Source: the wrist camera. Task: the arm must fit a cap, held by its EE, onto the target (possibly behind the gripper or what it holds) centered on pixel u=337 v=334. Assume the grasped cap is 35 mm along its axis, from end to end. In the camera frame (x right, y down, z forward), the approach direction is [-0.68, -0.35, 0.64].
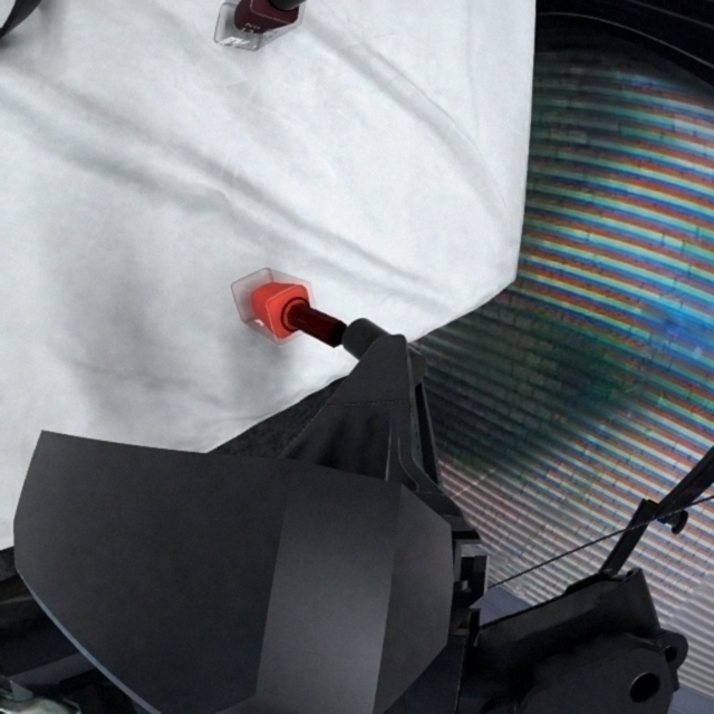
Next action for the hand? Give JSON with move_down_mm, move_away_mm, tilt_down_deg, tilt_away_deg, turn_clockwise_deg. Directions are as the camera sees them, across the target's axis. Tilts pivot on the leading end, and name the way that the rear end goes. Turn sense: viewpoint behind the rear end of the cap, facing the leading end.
{"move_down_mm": 3.4, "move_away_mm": -5.2, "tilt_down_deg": -8, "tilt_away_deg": 2, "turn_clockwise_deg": 0}

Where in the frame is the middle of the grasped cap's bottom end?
(357, 335)

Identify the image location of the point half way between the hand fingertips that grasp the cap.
(396, 350)

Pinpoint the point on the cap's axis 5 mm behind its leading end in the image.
(364, 340)

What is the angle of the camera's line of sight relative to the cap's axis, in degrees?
47

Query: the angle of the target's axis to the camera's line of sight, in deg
46

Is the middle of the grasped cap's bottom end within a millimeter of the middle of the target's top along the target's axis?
no

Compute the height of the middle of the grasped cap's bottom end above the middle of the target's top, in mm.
6

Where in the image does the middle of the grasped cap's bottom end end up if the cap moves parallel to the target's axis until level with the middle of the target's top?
(347, 330)

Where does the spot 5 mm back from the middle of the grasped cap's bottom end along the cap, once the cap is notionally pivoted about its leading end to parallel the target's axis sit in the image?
(365, 338)
